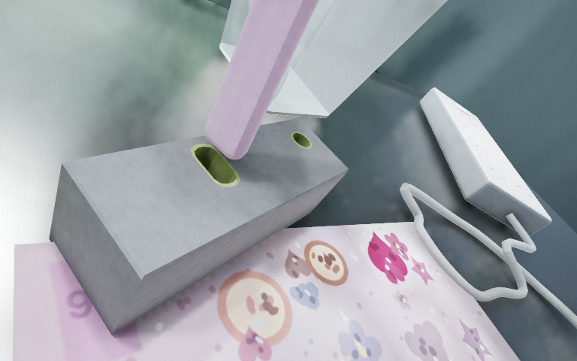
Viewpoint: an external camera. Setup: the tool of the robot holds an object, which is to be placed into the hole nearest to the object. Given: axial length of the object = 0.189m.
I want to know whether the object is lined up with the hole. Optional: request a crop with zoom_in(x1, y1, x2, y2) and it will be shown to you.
zoom_in(130, 0, 390, 260)
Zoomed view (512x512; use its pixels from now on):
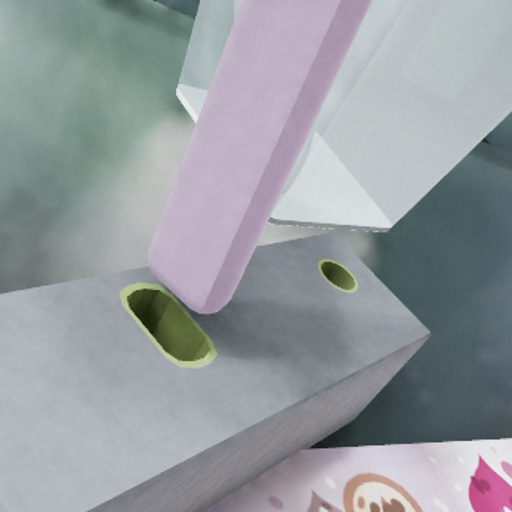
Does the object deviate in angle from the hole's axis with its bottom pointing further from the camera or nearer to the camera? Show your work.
If it were straight, the object would be seen about 54° from end-on
It's seen about 59° from end-on
Its rear end leans 59 - 54 = 5° further from the camera, so its bottom points nearer to the camera
So: Nearer
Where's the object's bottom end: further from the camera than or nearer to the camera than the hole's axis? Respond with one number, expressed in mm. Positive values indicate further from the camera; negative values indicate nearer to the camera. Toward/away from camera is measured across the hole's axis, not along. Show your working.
Bottom at (183, 292), hole at (168, 323)
Gap along the axis ≈ 4.9 mm
Pushed straight in, it lands at (171, 313)
Its miss has a component of 10.7 px further from the camera
Scale that way ≈ 3.92 px/mm
Offset = 10.7 / 3.92 = 2.7 mm
So: 2.7
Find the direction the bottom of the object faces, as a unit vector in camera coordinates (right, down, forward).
[-0.43, 0.74, 0.51]
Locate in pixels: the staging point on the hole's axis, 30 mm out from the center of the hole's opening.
(254, 171)
